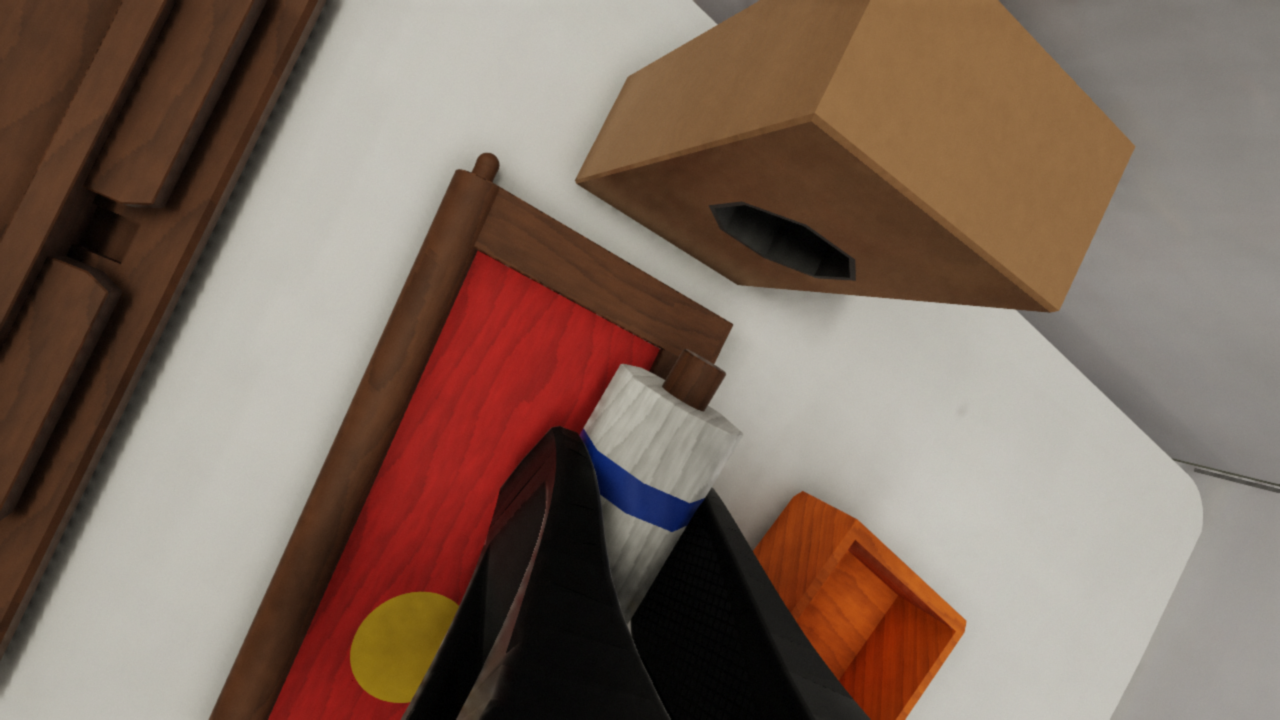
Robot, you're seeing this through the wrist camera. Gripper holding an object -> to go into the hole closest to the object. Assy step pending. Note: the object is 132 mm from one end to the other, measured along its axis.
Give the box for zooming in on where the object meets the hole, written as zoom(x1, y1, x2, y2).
zoom(420, 30, 1040, 650)
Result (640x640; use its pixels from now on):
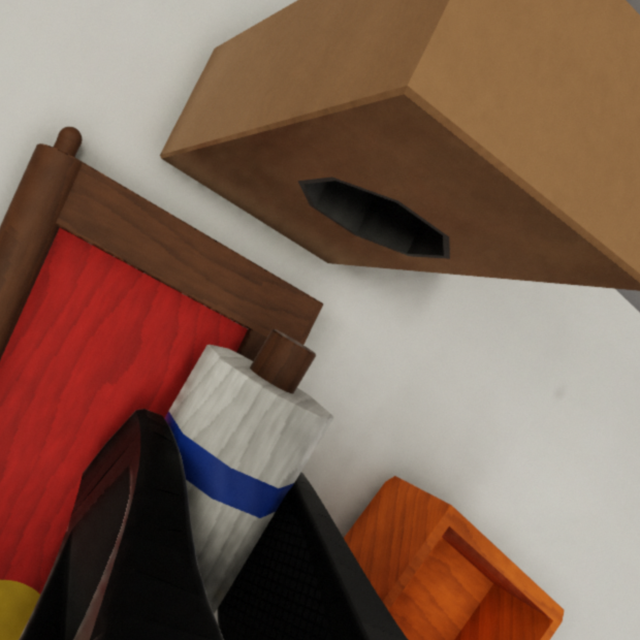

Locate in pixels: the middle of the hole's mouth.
[374, 220]

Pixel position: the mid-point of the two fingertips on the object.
[199, 476]

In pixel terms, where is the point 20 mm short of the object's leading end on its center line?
[237, 437]

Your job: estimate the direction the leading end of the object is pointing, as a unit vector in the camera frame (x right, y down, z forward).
[0.50, -0.86, -0.11]

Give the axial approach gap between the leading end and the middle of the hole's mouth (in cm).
2.66

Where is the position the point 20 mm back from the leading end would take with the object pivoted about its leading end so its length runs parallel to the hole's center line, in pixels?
[244, 444]

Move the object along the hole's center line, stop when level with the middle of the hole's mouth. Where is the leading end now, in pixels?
[360, 207]

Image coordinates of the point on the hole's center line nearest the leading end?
[309, 350]

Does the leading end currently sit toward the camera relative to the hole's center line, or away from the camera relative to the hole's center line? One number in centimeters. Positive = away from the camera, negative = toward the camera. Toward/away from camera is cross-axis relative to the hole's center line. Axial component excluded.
-0.37

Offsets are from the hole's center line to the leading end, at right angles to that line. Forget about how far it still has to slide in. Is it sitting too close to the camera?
Yes

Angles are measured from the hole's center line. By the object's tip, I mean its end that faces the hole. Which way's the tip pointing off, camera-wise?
Toward the camera.

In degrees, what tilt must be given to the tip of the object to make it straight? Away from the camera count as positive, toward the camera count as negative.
+9°

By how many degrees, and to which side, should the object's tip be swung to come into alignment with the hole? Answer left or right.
5 degrees, left

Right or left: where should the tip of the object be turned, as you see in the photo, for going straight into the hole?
left

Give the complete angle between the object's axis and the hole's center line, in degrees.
10
